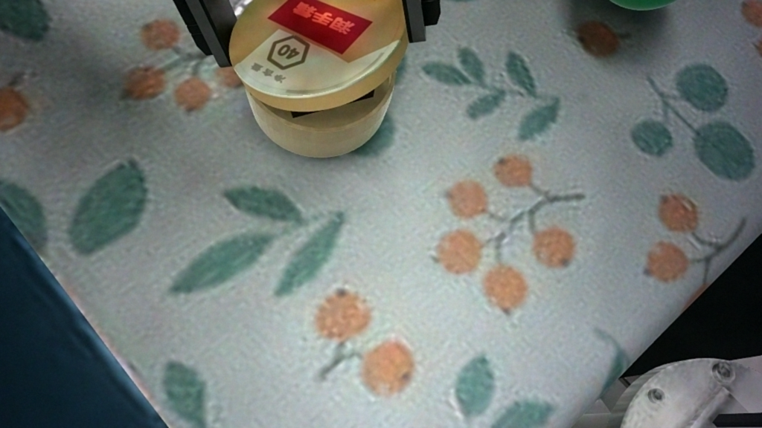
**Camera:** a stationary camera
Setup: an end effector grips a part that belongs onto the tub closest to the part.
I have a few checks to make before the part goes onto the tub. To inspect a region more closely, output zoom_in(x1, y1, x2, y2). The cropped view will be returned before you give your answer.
zoom_in(130, 0, 460, 330)
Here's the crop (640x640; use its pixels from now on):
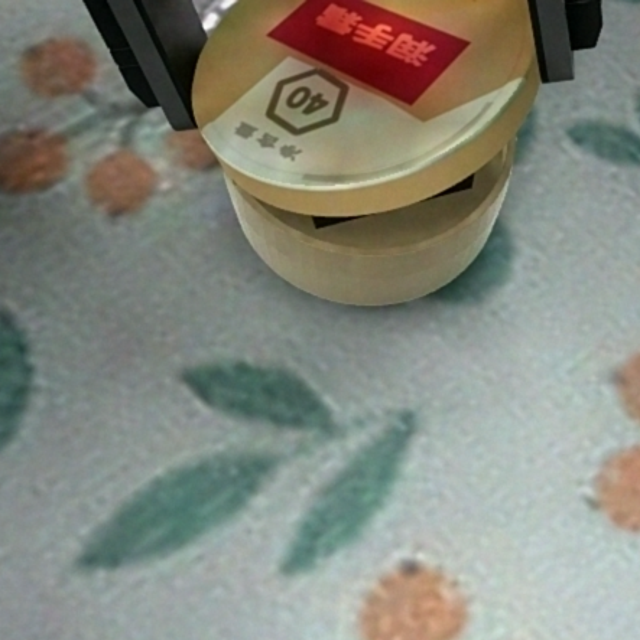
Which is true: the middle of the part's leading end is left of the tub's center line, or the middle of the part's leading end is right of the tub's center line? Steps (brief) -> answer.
Lower end at (373, 85), tub at (368, 124)
Gap along the axis ≈ 13.2 mm
Pushed straight on, it lands at (372, 122)
Its miss has a component of 3.4 px right
Scale that way ≈ 4.42 px/mm
Offset = 3.4 / 4.42 = 0.8 mm
=> Right
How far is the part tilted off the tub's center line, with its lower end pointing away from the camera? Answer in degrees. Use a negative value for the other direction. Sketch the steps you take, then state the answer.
Lower end at (373, 85)
10 mm back along its center line: (360, 49)
If it were straight, that would be at (374, 54)
The difference has a component of 6.4 px away from the camera
At about 3.88 px/mm, that's 6.4 / 3.88 = 1.6 mm
Its upper end leans asin(1.6 / 10) = 9° that way, so its lower end points toward the camera
=> -9
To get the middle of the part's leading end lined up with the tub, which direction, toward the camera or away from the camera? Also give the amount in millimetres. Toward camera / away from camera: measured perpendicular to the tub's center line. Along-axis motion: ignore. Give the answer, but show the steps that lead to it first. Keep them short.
Lower end at (373, 85), tub at (368, 124)
Gap along the axis ≈ 13.2 mm
Pushed straight on, it lands at (372, 122)
Its miss has a component of 2.2 px away from the camera
Scale that way ≈ 3.66 px/mm
Offset = 2.2 / 3.66 = 0.6 mm
=> Toward, 0.6 mm
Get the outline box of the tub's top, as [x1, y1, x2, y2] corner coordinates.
[217, 7, 515, 254]
